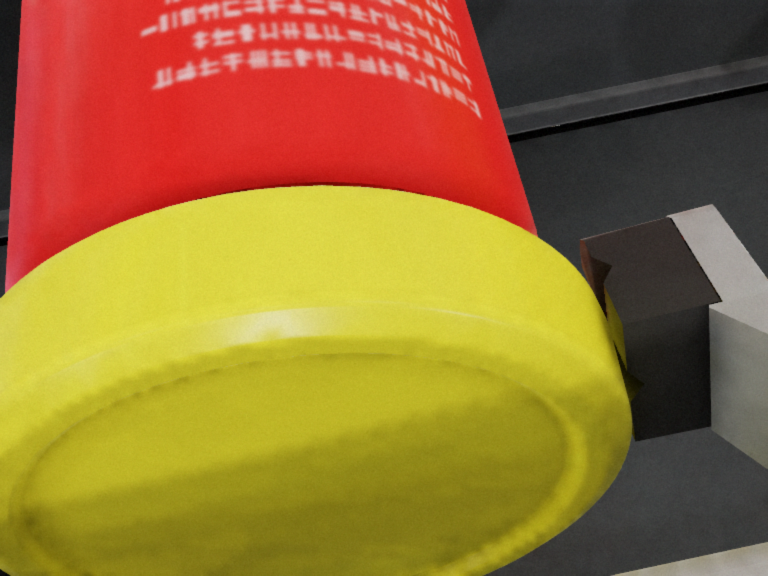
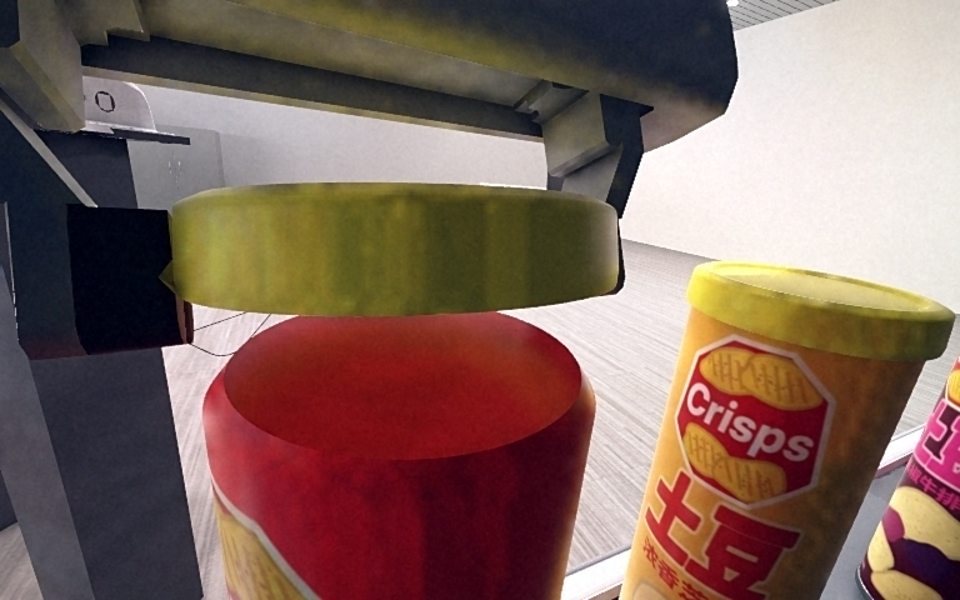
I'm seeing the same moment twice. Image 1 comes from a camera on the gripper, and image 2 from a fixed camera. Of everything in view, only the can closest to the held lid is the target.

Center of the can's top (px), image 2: (415, 349)
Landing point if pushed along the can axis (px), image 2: (413, 340)

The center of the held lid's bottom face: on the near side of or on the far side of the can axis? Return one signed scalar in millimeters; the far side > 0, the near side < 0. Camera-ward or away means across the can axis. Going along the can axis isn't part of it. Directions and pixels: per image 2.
4.4
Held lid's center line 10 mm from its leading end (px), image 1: (307, 486)
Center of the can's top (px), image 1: (288, 330)
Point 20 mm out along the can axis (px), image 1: (308, 481)
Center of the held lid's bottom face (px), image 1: (300, 408)
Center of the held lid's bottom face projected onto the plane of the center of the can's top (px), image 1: (287, 314)
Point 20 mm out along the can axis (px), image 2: (419, 243)
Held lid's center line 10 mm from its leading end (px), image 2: (414, 224)

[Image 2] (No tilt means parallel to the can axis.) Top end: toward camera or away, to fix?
toward

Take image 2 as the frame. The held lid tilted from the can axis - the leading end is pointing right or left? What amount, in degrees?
3 degrees right

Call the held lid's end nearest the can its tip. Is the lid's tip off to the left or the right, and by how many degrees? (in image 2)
The right, 3°
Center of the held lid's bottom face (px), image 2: (415, 278)

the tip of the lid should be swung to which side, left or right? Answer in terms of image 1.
left
